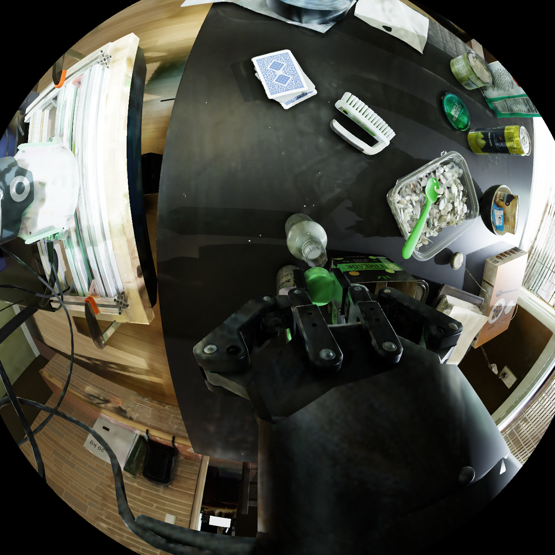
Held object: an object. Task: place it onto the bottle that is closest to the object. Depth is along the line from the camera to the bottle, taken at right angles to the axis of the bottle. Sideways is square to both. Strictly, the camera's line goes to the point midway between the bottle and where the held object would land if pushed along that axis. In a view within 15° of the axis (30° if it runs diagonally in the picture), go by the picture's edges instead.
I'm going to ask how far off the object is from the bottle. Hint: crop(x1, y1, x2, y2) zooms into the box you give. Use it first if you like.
crop(260, 220, 360, 320)
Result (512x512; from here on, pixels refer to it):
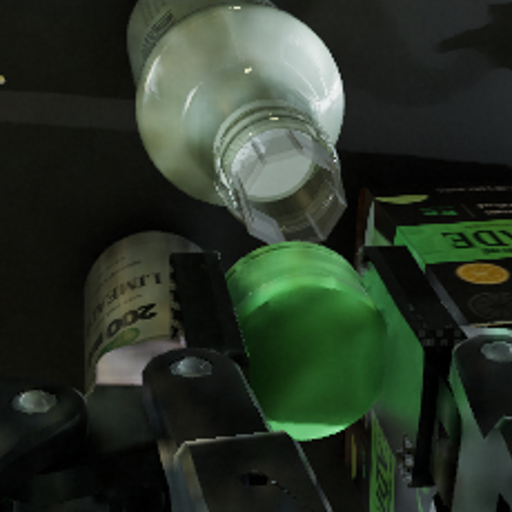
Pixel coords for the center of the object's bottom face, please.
(288, 315)
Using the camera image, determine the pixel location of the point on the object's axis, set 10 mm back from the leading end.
(299, 343)
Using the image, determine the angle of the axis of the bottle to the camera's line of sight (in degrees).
22.3
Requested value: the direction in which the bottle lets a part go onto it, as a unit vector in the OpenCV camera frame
[-0.01, -0.41, 0.91]
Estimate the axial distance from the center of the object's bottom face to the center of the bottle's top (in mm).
34.0
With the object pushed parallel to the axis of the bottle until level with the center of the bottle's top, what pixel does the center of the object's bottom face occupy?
(255, 235)
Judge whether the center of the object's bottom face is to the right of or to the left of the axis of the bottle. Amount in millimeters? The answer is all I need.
9.1 mm left
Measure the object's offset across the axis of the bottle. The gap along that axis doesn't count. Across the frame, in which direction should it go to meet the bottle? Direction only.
right
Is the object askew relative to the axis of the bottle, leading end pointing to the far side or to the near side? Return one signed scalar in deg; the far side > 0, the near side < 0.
0.2
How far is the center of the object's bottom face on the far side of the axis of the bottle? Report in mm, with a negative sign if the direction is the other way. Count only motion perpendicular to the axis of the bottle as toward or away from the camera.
3.0
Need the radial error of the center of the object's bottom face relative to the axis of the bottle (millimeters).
9.6
